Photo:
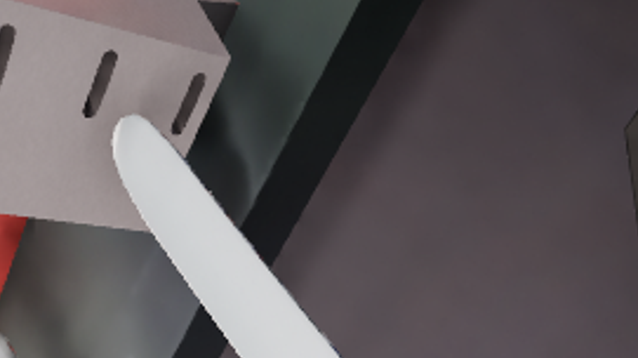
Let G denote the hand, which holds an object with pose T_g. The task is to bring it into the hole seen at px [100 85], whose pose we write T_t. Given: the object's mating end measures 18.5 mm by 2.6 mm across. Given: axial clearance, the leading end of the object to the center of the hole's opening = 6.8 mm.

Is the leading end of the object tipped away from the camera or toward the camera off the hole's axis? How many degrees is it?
5° toward

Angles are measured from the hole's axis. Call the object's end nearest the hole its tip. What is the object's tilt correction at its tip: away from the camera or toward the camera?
The tip needs 5° away from the camera.

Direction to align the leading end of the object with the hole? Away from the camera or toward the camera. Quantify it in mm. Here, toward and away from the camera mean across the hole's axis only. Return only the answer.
8.9 mm toward

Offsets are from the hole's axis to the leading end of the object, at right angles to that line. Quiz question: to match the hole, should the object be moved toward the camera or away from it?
Toward it

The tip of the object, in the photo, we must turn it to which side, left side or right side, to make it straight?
right

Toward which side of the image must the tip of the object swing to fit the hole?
Right
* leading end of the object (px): (119, 128)
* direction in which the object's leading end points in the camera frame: [-0.55, -0.67, 0.51]
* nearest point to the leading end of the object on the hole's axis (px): (106, 100)
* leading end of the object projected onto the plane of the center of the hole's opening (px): (112, 112)
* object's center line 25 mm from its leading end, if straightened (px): (144, 190)
